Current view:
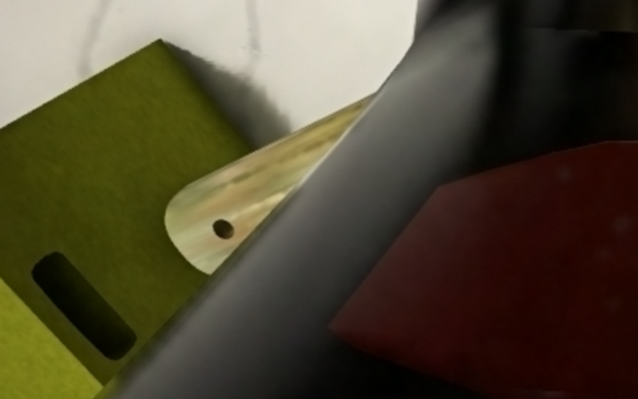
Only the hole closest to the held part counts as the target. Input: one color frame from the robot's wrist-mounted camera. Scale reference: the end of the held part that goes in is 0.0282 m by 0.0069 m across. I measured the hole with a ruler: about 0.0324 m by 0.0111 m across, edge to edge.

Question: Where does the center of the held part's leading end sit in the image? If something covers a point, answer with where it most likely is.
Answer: (183, 245)

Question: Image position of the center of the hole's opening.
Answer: (84, 306)

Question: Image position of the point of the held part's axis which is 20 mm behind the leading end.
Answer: (236, 219)

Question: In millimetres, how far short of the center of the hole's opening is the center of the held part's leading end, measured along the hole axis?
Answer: 15.6 mm

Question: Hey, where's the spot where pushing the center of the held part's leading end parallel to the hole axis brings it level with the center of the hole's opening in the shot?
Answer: (146, 269)

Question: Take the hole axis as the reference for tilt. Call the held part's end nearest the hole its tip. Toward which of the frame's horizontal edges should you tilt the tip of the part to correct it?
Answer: Toward the bottom edge

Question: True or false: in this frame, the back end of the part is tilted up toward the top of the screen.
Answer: False

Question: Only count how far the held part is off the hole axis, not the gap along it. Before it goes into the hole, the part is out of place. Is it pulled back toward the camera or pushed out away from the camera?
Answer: Pushed out

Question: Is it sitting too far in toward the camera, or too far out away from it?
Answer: Too far out away from it

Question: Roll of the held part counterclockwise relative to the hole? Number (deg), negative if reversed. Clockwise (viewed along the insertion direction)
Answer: 1

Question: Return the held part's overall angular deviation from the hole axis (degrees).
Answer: 5
